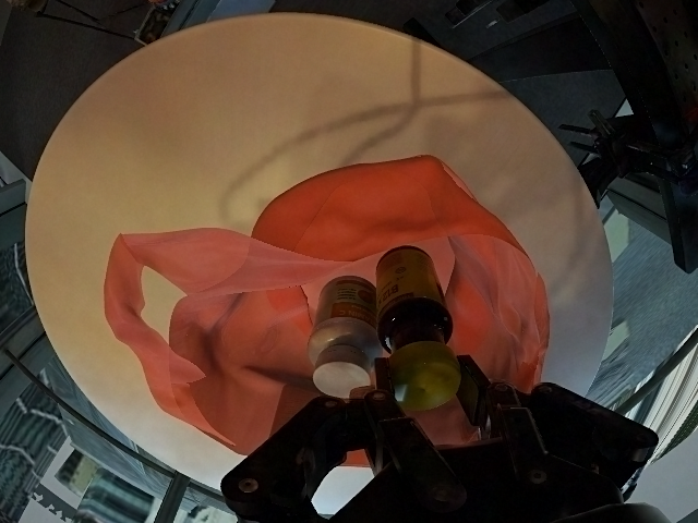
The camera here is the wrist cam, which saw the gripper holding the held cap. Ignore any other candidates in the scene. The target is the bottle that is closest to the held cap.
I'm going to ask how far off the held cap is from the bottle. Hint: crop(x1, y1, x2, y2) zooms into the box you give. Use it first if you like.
crop(360, 300, 480, 420)
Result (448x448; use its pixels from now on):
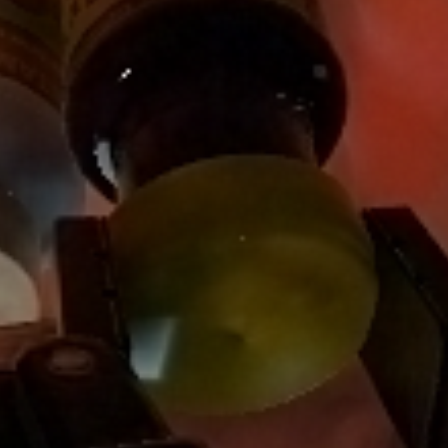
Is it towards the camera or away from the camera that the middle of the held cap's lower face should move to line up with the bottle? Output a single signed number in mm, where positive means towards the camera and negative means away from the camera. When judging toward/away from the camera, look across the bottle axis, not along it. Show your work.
Leading end at (226, 258), bottle at (224, 227)
Gap along the axis ≈ 13.0 mm
Pushed straight on, it lands at (217, 195)
Its miss has a component of 32.3 px towards the camera
Scale that way ≈ 4.49 px/mm
Offset = 32.3 / 4.49 = 7.2 mm
Final answer: -7.2
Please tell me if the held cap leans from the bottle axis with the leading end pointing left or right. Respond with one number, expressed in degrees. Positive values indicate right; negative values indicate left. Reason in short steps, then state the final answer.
Leading end at (226, 258)
10 mm back along its center line: (237, 309)
If it were straight, that would be at (233, 310)
The difference has a component of 4.1 px right
At about 7.3 px/mm, that's 4.1 / 7.3 = 0.6 mm
Its tail end leans asin(0.6 / 10) = 3° that way, so its leading end points left
Final answer: -3
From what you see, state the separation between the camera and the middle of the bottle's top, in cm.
18.9 cm
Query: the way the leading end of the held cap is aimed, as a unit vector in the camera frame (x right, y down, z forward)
[0.01, -0.45, 0.89]
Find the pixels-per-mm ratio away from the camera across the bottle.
4.4
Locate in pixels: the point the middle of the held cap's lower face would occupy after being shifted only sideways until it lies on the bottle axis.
(233, 289)
